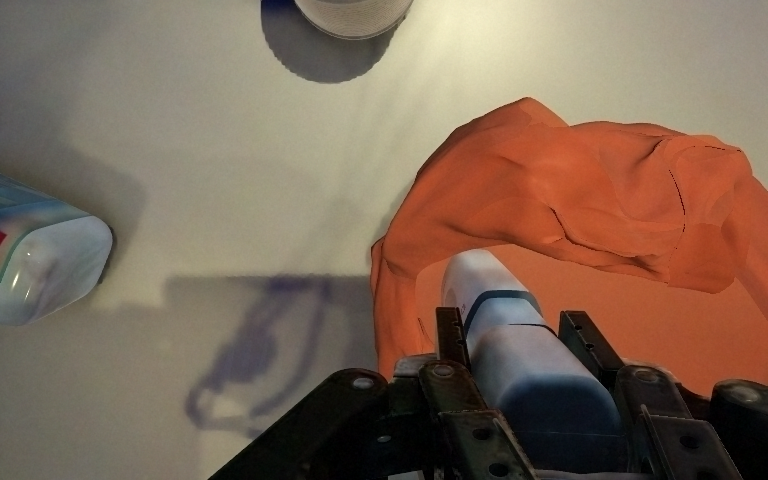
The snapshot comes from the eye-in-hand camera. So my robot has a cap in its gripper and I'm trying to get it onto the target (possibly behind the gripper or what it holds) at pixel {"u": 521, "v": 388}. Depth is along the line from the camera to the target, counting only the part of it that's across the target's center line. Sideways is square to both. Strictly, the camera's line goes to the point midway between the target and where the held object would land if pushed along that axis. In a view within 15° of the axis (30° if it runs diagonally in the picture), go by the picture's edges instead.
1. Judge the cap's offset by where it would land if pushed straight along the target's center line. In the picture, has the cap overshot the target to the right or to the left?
It has overshot to the left.
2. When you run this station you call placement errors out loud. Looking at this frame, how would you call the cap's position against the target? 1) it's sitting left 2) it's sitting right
1
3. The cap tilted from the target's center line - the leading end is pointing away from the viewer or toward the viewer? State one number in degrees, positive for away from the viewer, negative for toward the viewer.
6
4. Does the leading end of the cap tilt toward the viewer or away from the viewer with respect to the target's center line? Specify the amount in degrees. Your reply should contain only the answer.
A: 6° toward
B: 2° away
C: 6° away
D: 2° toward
C
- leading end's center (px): [514, 402]
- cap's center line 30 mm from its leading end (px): [538, 451]
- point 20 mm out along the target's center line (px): [539, 423]
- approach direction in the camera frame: [0.01, -0.18, 0.98]
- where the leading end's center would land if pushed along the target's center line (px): [510, 393]
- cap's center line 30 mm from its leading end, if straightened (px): [543, 463]
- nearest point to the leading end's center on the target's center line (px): [526, 397]
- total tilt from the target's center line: 6°
